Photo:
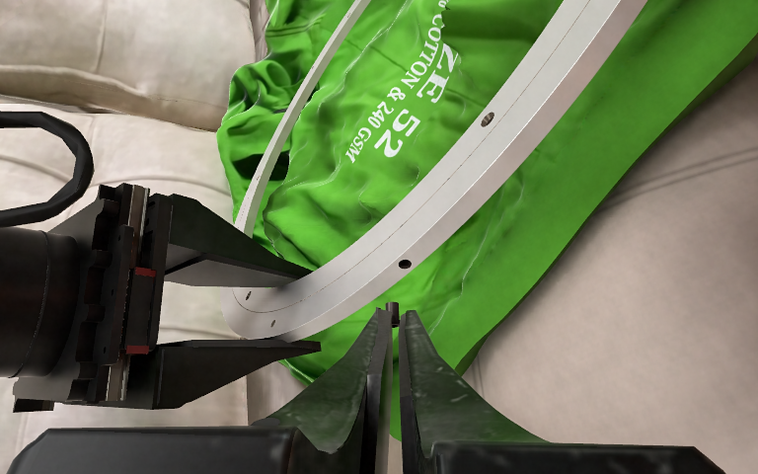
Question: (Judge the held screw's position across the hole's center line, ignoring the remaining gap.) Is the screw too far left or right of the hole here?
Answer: left
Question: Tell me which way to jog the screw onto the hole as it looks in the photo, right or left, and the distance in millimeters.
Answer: Right, 4.9 millimeters
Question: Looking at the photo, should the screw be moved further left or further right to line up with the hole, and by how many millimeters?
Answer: Further right, 4.9 mm
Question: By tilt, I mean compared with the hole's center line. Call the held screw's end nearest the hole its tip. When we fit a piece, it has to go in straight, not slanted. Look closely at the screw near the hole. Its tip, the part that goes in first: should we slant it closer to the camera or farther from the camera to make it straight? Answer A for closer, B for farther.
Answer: B
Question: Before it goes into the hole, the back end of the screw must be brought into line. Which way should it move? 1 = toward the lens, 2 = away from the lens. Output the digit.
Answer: 1
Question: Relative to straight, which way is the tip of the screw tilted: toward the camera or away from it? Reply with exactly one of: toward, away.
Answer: toward
